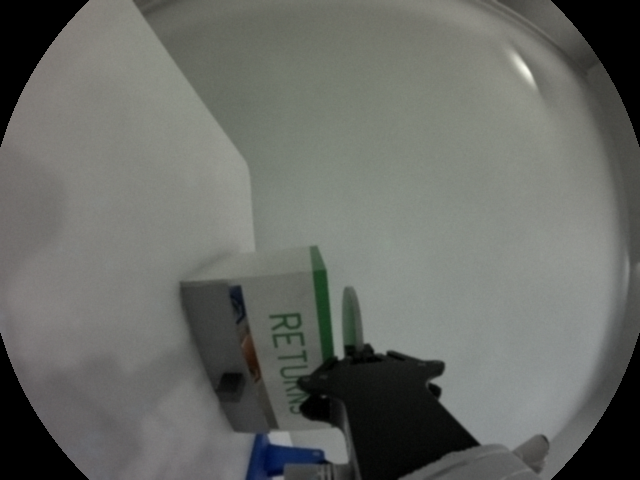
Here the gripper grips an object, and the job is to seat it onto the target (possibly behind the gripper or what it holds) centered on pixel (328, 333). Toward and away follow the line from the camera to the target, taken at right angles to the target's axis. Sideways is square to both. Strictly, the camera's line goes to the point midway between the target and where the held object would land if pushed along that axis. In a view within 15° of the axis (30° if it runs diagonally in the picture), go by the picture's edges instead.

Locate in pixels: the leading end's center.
[347, 337]

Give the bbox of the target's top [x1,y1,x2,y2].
[317, 244, 340, 427]

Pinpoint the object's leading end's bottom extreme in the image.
[350, 387]

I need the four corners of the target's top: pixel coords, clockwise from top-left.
[317, 244], [326, 269], [340, 427], [329, 362]

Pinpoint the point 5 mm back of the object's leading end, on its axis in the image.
[352, 337]

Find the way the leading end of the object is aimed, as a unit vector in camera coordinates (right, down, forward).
[-1.00, 0.04, -0.02]

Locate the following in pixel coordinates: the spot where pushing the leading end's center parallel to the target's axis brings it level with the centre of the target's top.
[330, 339]

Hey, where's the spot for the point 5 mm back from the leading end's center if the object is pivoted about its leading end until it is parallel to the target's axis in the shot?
[352, 336]

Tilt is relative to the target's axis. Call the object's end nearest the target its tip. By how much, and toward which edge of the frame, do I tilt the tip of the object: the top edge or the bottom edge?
4° toward the bottom edge

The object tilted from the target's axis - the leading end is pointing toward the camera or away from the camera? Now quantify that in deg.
0°
